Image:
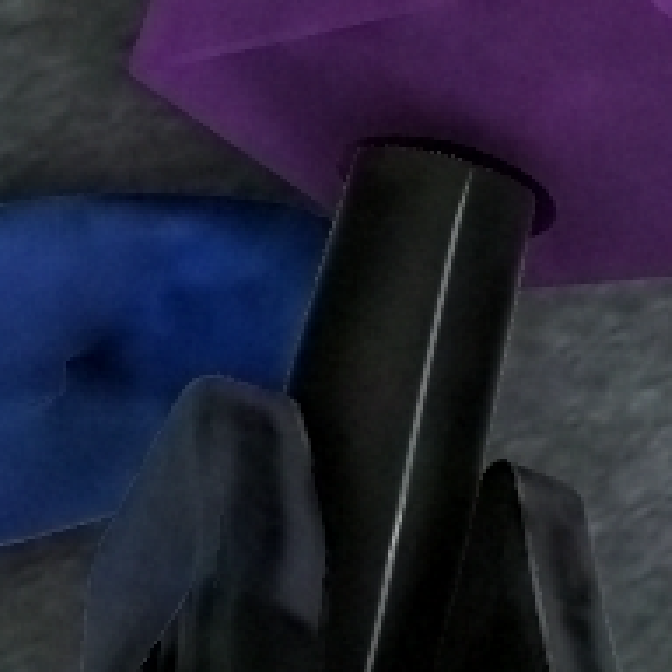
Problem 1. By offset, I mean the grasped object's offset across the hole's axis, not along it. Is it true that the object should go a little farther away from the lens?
Yes
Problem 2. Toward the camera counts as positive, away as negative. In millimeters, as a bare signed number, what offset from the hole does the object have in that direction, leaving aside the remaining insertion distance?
6.5
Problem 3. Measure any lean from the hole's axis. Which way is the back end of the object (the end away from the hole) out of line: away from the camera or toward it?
Away from the camera
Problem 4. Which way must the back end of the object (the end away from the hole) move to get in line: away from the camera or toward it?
Toward it
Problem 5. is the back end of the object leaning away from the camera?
yes
